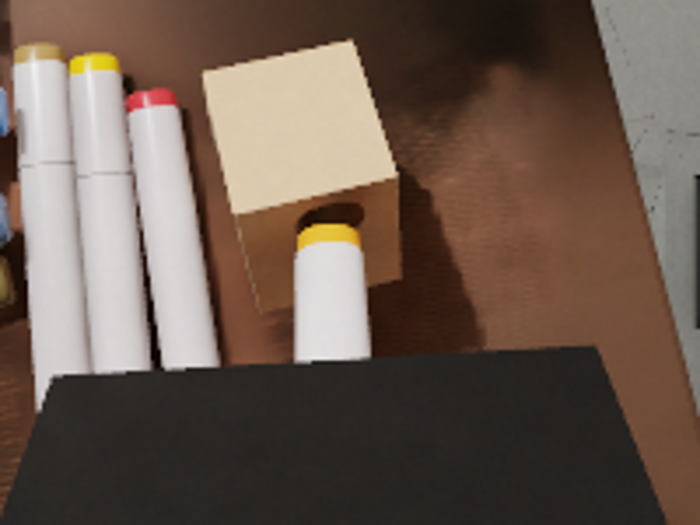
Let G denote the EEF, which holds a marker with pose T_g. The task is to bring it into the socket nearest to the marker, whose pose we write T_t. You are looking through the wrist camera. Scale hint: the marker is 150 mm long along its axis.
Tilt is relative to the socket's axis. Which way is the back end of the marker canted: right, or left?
It's canted left.
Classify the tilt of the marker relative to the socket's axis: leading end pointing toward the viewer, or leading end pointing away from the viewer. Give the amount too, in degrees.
Away, 2°
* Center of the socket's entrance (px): (330, 221)
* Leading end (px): (328, 237)
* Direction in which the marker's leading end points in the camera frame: [-0.09, -0.79, 0.60]
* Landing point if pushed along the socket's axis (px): (322, 214)
